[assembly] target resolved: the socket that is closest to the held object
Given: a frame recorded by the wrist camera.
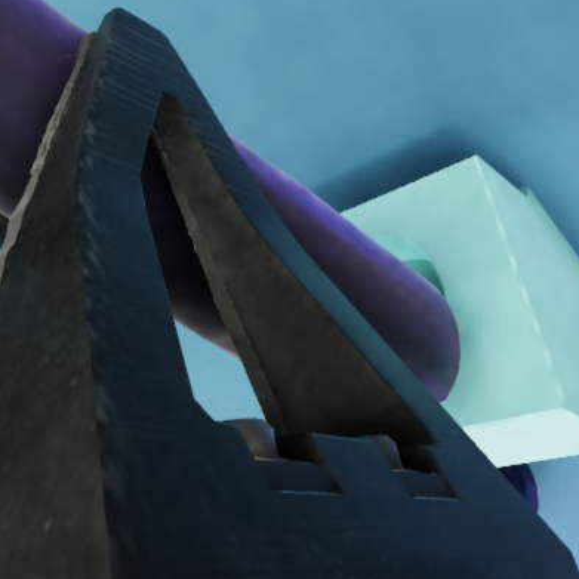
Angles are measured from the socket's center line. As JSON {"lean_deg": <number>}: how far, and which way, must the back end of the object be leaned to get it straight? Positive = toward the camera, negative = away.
{"lean_deg": 3}
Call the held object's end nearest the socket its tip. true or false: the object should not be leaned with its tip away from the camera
false
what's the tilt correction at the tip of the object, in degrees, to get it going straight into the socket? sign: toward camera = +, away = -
-3°
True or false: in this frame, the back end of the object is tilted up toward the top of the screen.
True
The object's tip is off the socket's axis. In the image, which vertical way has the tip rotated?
Down
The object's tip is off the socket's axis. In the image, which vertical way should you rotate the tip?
Up
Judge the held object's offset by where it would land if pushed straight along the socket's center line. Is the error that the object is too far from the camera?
No
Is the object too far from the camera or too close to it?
Too close to the camera, by 12 mm.
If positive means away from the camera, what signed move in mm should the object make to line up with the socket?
+12 mm
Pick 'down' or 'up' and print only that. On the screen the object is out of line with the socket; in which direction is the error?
down
